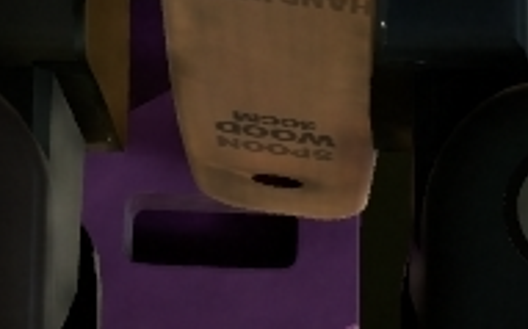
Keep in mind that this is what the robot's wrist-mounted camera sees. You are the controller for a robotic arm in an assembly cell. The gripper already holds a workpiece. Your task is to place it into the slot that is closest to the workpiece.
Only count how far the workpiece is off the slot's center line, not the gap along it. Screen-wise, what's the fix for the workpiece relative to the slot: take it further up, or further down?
Take it further down on the screen.
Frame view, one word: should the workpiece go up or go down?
down
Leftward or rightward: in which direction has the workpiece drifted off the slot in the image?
Rightward
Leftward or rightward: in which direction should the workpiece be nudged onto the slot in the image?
Leftward
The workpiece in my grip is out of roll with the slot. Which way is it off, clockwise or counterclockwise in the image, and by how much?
Clockwise, by 6°.
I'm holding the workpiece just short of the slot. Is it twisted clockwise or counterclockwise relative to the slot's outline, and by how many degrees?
Clockwise, 6 degrees.
